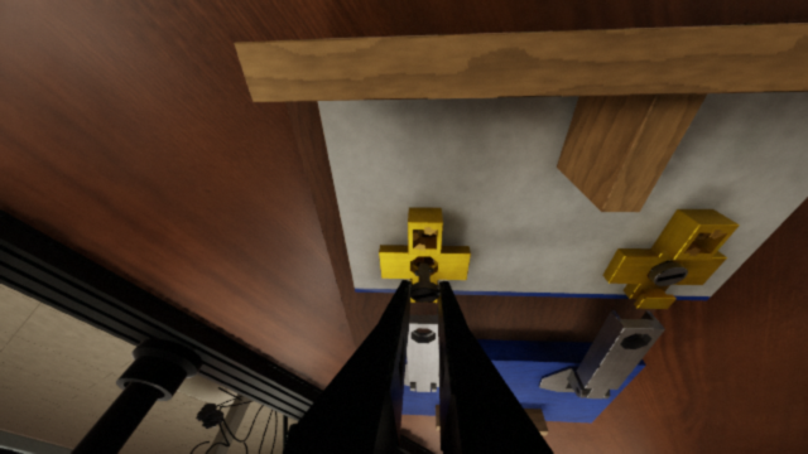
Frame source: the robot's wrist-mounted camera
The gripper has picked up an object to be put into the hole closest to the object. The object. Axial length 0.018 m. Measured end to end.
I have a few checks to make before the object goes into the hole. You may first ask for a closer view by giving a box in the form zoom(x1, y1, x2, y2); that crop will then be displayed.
zoom(340, 210, 470, 340)
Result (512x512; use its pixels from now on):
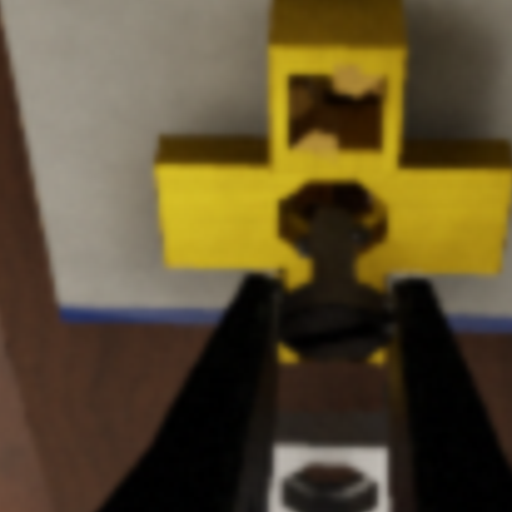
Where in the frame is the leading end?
(332, 213)
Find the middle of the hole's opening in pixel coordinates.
(332, 221)
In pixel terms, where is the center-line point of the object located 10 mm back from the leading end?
(333, 277)
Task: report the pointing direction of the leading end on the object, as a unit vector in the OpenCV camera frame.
[0.03, -0.74, 0.67]
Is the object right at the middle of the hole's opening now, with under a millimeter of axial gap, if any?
yes
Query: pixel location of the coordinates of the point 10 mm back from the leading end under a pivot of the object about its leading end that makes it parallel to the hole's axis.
(332, 268)
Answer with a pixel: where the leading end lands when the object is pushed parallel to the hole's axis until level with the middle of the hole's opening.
(332, 211)
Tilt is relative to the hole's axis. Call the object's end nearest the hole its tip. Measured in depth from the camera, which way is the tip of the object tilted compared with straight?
Toward the camera
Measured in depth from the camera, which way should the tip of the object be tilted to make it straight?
Away from the camera
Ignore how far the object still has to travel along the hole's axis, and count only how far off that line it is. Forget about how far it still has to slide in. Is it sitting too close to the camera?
Yes
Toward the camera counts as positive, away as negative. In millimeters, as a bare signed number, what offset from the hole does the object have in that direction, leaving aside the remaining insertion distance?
1.9
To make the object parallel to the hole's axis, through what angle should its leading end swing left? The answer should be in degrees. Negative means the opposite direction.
-0.6
